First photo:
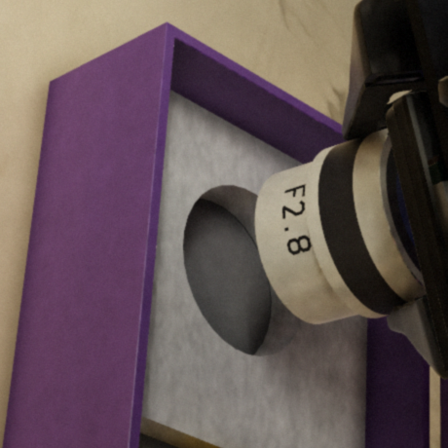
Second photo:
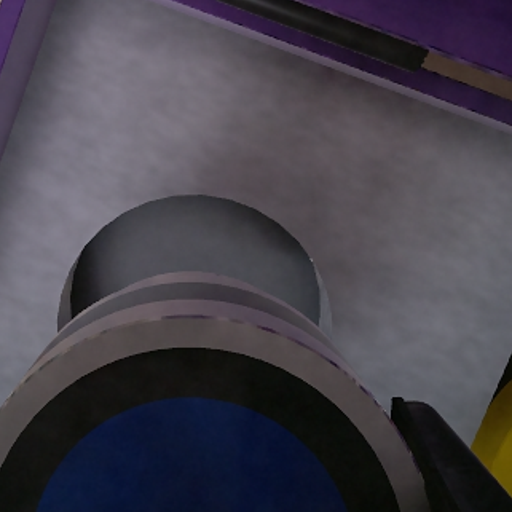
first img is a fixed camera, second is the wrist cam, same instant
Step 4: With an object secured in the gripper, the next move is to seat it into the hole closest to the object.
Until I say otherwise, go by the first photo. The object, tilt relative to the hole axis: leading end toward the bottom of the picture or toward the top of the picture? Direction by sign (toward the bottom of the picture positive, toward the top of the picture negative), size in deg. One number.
-2
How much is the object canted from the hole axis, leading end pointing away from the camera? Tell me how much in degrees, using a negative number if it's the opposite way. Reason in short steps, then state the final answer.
Leading end at (300, 247)
30 mm back along its center line: (382, 223)
If it were straight, that would be at (375, 222)
The difference has a component of 6.7 px further from the camera
At about 1.93 px/mm, that's 6.7 / 1.93 = 3.5 mm
Its rear end leans asin(3.5 / 30) = 7° that way, so its leading end points nearer to the camera
=> -7
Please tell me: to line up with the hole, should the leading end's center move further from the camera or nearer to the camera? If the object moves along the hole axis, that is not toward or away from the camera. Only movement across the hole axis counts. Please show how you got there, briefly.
The first photo: leading end at (300, 247), hole at (246, 269)
The second photo: leading end at (191, 413), hole at (193, 330)
Let g be the gap along the axis, d the offset away from the first photo's camera, and s the offset downward in the first photo
s ≈ -1.0 mm
In the first photo it looks 18.2 mm out along the axis: 0.77 g + 0.64 d = 18.2
In the second photo it looks 13.8 mm out along the axis: 0.35 g - 0.91 d - 0.22 s = 13.8
Solving: g = 27.3 mm, d = -4.4 mm
=> Further
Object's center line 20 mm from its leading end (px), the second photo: (191, 462)
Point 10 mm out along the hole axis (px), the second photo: (192, 349)
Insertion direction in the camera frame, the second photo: [0.05, -0.09, 0.99]
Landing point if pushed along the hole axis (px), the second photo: (193, 351)
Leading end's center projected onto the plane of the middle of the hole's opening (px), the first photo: (236, 269)
